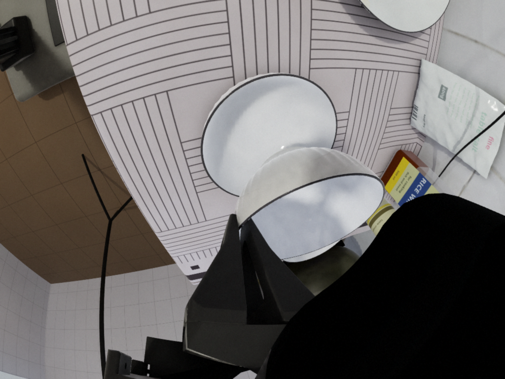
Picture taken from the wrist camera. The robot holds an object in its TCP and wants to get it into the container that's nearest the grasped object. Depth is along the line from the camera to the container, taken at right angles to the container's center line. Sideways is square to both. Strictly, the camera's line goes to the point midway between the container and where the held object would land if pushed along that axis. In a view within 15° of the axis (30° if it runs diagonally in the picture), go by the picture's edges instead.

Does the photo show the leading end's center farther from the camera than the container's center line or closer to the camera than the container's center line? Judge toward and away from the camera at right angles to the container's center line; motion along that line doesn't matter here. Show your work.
Leading end at (289, 170), container at (275, 146)
Gap along the axis ≈ 7.7 mm
Pushed straight in, it lands at (285, 165)
Its miss has a component of 21.8 px farther from the camera
Scale that way ≈ 0.9 px/mm
Offset = 21.8 / 0.9 = 24.2 mm
Answer: Farther

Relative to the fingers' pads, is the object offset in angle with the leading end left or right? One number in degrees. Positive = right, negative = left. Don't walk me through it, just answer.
-13

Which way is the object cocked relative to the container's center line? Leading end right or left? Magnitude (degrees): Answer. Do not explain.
7° right

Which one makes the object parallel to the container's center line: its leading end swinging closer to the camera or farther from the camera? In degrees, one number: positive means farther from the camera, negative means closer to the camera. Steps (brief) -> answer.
If it were straight, the object would be seen about 46° from end-on
It's seen about 53° from end-on
Its tail end leans 53 - 46 = 7° farther from the camera, so its leading end points closer to the camera
Answer: 7
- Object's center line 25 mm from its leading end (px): (299, 194)
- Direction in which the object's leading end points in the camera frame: [-0.22, -0.78, 0.58]
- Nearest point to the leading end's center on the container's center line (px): (278, 151)
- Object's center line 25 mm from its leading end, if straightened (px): (301, 190)
